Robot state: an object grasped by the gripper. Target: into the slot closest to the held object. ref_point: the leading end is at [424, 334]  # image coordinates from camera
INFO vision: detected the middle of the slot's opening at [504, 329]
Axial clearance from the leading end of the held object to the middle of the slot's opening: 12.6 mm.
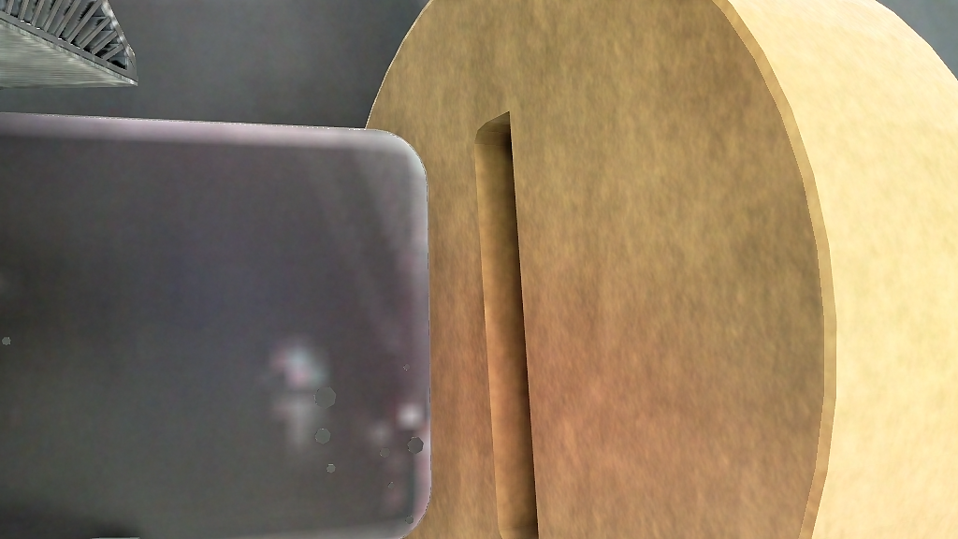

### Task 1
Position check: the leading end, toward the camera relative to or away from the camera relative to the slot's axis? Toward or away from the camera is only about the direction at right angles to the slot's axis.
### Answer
Away

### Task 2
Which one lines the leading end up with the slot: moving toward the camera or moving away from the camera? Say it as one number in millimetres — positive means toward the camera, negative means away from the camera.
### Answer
9.3

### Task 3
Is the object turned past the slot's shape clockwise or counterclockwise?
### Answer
clockwise

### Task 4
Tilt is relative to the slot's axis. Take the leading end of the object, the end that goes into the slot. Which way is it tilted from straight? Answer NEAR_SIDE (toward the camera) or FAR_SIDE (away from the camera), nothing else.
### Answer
NEAR_SIDE

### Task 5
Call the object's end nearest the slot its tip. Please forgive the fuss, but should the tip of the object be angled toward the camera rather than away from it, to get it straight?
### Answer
No

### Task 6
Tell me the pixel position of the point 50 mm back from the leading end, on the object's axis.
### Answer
[158, 341]

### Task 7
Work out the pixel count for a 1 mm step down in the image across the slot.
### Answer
5.1

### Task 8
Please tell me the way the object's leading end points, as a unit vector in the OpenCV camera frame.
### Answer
[0.93, 0.00, 0.36]

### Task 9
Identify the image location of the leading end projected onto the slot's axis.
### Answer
[449, 331]

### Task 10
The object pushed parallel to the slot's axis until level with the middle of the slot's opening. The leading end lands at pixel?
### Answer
[478, 333]
